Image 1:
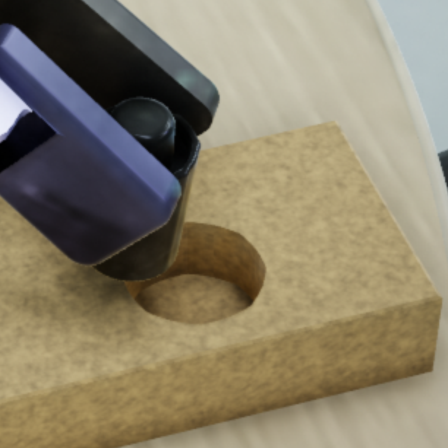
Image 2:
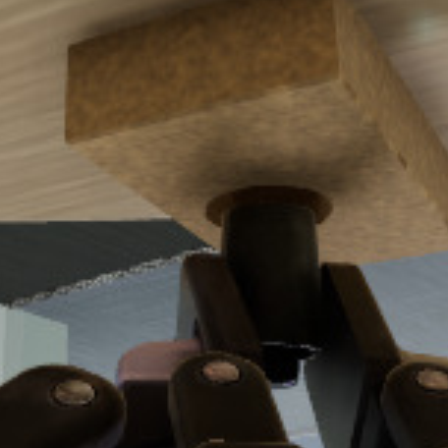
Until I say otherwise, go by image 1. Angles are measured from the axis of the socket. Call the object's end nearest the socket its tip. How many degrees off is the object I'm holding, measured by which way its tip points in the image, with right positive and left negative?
-5°

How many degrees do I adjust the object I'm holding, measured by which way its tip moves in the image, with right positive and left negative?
5°

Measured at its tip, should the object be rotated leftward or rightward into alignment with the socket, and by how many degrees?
Rightward, 5°

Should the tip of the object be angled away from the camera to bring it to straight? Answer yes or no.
no

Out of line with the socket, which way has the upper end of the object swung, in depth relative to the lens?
Toward the lens

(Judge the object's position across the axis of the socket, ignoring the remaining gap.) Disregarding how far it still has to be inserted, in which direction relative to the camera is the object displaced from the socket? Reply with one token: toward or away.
away

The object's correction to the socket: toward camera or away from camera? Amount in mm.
Toward camera, 1 mm.

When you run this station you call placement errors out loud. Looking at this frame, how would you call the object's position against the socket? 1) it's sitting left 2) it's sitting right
1
